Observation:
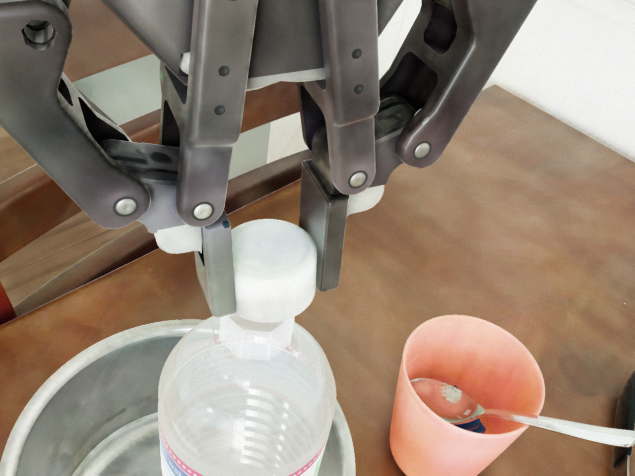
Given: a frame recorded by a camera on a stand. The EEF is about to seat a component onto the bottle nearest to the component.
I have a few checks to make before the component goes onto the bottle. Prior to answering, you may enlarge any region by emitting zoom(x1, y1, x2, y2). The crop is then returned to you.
zoom(150, 200, 330, 380)
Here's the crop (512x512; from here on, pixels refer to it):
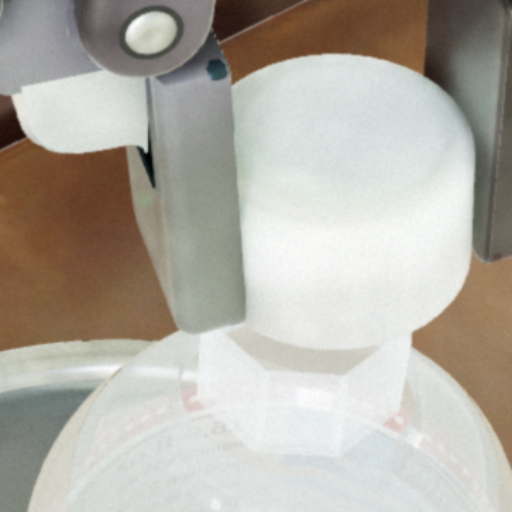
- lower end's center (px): [335, 249]
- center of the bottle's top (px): [308, 300]
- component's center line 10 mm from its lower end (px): [336, 183]
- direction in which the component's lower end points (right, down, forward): [-0.05, 0.76, 0.65]
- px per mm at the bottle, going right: 9.1
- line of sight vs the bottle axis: 40°
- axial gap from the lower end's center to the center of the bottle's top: 4.6 mm
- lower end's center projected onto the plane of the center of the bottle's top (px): [332, 276]
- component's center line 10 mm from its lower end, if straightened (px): [343, 187]
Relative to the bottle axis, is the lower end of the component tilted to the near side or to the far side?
near side
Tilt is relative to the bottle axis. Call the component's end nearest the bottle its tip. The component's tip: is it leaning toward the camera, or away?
toward
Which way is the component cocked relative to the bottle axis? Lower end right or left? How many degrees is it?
right, 5°
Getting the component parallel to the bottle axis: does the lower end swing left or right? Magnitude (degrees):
left, 5°
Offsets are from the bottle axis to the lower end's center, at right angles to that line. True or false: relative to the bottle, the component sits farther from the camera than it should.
True
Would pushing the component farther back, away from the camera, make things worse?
Yes
